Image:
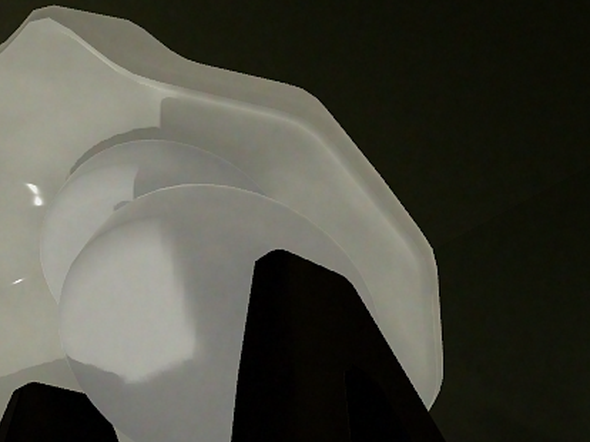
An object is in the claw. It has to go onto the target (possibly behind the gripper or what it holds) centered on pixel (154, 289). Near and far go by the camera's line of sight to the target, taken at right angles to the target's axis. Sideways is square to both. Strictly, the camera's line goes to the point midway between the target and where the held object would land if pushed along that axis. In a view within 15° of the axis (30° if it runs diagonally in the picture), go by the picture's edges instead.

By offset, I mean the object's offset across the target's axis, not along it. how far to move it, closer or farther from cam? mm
farther, 19.4 mm
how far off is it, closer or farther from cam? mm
closer, 19.4 mm
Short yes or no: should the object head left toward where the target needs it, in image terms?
Yes
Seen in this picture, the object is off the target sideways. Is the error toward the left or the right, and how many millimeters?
Toward the right, 12.1 mm
